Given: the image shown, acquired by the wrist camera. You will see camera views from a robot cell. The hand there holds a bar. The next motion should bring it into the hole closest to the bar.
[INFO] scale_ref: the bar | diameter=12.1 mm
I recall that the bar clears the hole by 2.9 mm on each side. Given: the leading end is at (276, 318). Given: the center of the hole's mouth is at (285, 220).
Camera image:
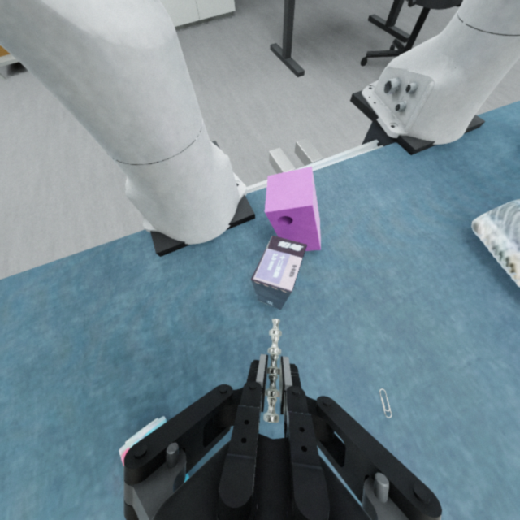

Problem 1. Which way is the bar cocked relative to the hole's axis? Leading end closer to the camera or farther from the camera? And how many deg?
Farther, 9°
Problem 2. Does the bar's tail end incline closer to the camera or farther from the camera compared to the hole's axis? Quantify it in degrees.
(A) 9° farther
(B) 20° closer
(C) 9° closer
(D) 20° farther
C
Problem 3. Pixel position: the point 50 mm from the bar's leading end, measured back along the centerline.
(273, 377)
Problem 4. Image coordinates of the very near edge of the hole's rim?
(285, 216)
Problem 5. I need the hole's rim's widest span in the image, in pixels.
15 px
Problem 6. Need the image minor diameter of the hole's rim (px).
9 px
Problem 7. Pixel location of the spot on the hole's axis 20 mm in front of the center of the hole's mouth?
(284, 235)
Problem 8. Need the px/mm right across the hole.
0.9
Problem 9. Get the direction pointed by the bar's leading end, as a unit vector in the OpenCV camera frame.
[0.09, -0.85, 0.52]
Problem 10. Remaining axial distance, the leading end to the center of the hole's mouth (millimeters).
111 mm
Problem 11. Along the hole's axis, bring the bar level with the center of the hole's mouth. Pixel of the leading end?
(281, 223)
